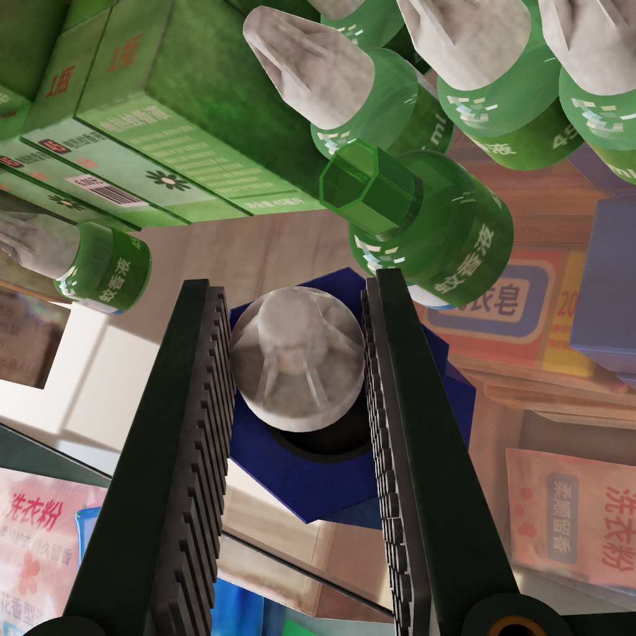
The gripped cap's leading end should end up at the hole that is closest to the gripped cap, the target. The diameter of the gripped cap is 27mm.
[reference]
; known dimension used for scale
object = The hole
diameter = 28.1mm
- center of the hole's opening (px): (328, 389)
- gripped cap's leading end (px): (300, 368)
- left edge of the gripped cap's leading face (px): (236, 368)
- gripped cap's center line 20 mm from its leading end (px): (295, 345)
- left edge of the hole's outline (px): (263, 389)
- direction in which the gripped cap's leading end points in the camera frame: [0.02, 0.28, 0.96]
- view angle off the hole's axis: 8°
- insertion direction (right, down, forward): [0.02, 0.23, 0.97]
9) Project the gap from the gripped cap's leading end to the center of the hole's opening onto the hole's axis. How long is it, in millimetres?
Can't tell exactly when looking along the axis: probably 0 to 13 mm. A side view would help.
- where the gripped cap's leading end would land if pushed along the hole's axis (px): (301, 372)
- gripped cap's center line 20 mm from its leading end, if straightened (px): (296, 350)
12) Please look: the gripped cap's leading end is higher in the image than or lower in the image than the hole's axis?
higher
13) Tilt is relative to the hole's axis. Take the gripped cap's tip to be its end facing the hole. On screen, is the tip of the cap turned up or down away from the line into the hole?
down
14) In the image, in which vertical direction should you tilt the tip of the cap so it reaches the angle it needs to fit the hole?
Up
